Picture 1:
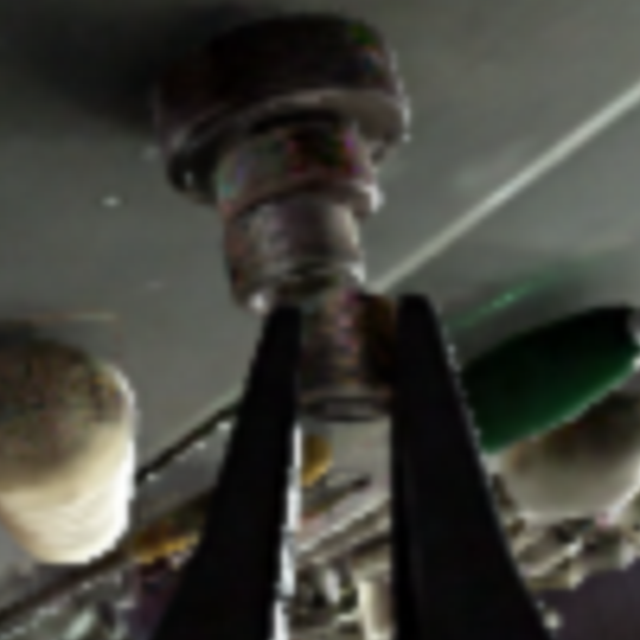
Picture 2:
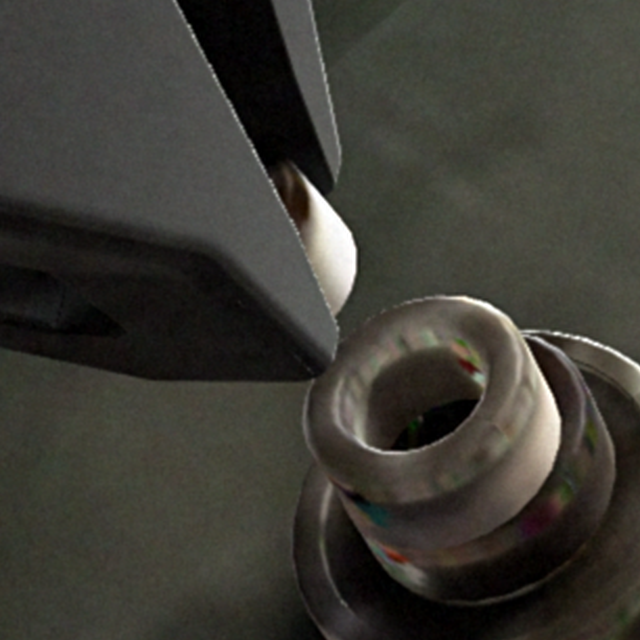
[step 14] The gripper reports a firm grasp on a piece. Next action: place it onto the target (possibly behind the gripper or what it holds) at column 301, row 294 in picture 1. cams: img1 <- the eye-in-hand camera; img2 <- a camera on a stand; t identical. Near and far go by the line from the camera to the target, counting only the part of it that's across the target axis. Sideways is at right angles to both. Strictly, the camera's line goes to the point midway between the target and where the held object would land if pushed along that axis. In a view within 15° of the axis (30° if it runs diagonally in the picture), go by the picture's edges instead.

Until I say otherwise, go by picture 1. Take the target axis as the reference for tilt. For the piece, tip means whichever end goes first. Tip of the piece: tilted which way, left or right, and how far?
14° to the right

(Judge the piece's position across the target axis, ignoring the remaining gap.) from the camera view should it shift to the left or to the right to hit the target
to the left

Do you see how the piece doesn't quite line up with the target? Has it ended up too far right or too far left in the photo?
It's ended up too far right.

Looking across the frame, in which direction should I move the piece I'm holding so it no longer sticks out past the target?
To the left.

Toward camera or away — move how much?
9 mm away from the camera.

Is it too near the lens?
Yes

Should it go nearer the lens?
No
